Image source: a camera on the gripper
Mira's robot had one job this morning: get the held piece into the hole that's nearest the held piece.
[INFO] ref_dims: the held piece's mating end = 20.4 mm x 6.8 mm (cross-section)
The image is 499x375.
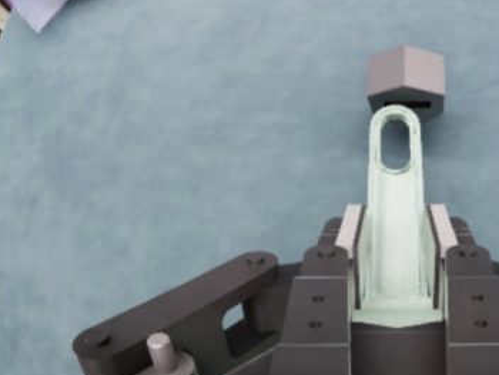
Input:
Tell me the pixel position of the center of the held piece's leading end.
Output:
[395, 107]
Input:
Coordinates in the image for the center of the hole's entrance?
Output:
[406, 105]
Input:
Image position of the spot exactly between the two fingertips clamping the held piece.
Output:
[396, 237]
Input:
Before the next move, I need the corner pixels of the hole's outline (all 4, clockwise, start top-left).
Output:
[381, 101], [430, 101], [430, 108], [383, 108]
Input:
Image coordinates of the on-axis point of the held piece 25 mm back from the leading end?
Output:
[395, 162]
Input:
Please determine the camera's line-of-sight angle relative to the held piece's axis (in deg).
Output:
61
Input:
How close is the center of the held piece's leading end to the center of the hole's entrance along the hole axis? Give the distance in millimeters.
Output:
3.9 mm
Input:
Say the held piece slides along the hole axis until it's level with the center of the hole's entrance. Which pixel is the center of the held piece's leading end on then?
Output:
[395, 99]
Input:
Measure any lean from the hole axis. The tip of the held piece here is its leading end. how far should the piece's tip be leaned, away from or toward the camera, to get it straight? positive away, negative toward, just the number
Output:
-6°
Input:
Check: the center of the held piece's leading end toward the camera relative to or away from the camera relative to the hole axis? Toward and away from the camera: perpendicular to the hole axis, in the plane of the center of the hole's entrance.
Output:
toward
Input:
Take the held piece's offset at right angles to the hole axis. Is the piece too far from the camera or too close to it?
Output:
Too close to the camera, by 5.7 mm.
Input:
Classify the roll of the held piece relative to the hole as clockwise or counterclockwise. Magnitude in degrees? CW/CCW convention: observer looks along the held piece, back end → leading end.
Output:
4 deg clockwise
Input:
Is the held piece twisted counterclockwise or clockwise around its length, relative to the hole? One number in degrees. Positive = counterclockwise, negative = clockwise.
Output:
-4
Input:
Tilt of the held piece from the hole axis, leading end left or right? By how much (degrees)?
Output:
1 deg left
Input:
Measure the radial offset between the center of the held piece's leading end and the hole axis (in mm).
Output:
7.6
